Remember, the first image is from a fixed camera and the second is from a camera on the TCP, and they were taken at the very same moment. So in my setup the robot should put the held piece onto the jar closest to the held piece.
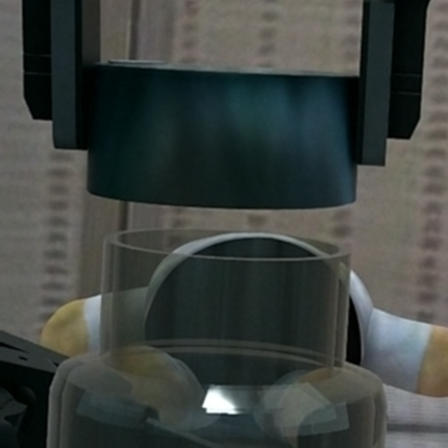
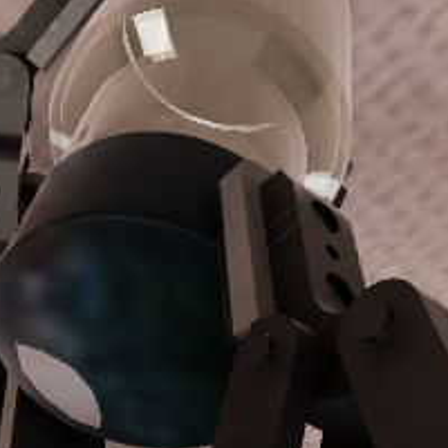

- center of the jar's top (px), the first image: (229, 243)
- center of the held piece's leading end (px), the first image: (222, 195)
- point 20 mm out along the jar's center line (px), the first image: (234, 154)
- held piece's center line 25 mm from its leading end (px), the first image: (226, 83)
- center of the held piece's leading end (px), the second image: (164, 257)
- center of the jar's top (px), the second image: (173, 219)
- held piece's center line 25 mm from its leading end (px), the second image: (141, 335)
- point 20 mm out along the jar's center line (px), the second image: (157, 274)
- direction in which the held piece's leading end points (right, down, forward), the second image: [0.19, -0.63, 0.75]
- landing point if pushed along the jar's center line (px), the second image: (172, 228)
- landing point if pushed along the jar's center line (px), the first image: (219, 243)
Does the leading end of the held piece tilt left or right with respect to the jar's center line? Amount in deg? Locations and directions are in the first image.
right, 1°
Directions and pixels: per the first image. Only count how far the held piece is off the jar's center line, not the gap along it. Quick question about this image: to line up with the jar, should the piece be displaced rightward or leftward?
It should be displaced rightward.
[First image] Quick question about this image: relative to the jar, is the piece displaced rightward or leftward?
It's displaced leftward.
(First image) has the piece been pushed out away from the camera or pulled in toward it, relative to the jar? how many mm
pulled in toward the camera, 1 mm
